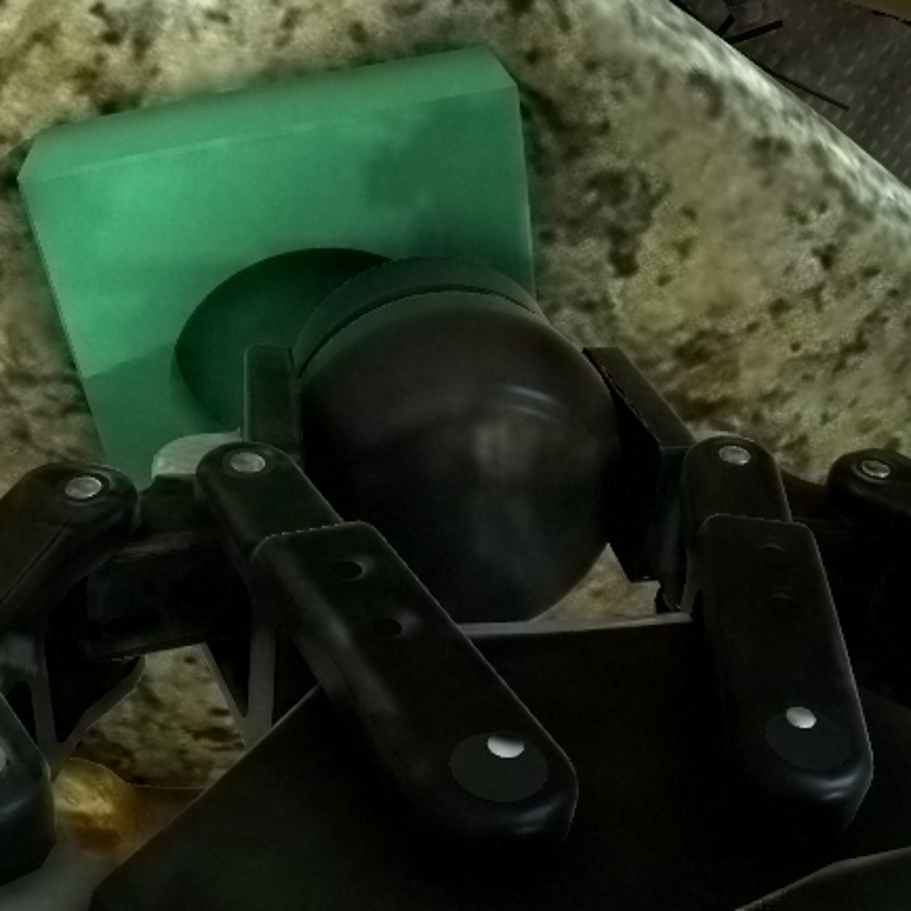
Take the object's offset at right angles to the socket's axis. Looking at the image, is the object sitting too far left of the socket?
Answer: No
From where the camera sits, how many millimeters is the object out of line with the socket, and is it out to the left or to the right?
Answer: 17.0 mm, to the right
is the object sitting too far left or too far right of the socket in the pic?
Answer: too far right
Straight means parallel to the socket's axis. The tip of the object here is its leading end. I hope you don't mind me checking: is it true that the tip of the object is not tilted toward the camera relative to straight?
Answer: Yes
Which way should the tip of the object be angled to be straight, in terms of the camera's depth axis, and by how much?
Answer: Toward the camera, 4.9°
